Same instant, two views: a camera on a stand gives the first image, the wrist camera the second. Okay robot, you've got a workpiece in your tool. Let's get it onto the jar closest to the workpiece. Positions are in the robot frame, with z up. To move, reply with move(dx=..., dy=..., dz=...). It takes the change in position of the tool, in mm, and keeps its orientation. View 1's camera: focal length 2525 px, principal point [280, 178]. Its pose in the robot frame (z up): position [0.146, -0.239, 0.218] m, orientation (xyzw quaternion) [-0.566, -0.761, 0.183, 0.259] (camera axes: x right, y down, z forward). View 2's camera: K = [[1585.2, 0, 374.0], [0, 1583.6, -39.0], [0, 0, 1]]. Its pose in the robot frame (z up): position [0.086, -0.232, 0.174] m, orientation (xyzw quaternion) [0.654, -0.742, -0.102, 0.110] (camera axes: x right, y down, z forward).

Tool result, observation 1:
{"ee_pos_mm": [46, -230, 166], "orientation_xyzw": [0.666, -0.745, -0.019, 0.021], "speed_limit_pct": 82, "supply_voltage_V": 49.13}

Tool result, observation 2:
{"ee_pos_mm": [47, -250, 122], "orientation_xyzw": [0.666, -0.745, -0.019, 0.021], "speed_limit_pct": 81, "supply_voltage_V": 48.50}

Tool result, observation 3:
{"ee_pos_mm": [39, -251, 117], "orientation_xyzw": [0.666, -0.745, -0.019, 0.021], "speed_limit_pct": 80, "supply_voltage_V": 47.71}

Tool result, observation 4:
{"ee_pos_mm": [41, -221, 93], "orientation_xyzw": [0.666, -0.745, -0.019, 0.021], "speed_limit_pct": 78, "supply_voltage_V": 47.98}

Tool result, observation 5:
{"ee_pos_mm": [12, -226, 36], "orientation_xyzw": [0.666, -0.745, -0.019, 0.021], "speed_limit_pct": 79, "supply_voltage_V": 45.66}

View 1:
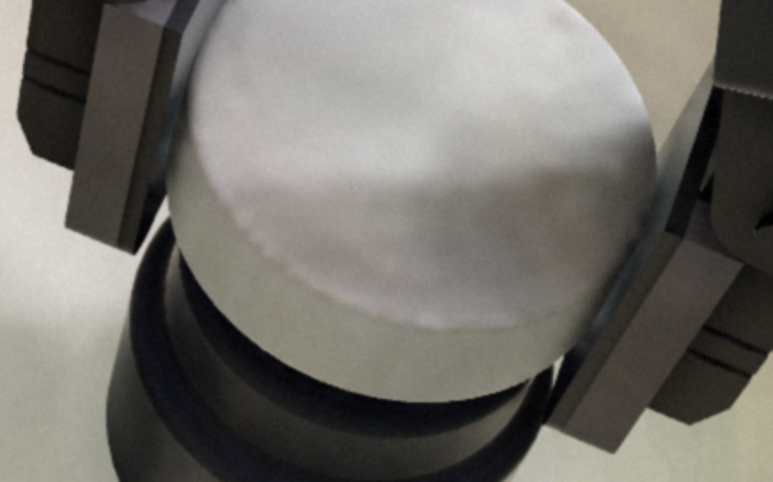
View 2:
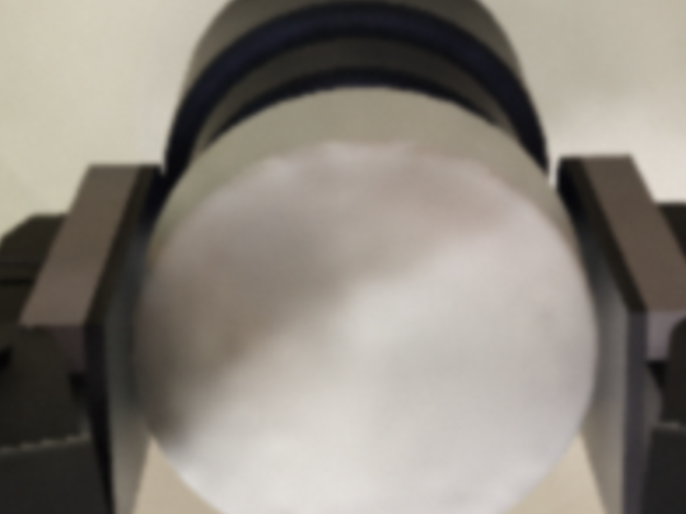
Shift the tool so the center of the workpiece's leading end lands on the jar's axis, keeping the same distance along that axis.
move(dx=2, dy=0, dz=0)

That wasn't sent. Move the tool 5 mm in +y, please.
move(dx=0, dy=5, dz=0)

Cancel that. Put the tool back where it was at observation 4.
move(dx=29, dy=5, dz=57)
